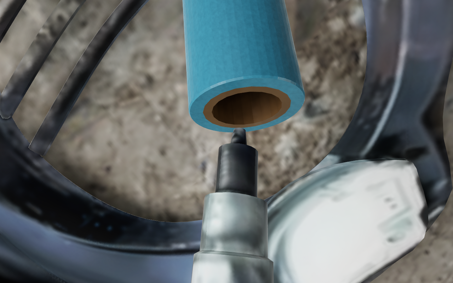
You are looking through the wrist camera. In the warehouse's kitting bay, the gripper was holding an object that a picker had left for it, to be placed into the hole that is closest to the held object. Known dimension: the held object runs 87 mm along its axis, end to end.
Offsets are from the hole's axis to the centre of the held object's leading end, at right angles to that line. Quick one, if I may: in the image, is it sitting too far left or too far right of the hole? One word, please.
left

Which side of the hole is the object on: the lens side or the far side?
the far side

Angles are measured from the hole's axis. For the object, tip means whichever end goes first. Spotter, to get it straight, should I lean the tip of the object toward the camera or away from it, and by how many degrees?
Toward the camera, 5.2°

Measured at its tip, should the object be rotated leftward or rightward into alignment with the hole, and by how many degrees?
Leftward, 8.3°
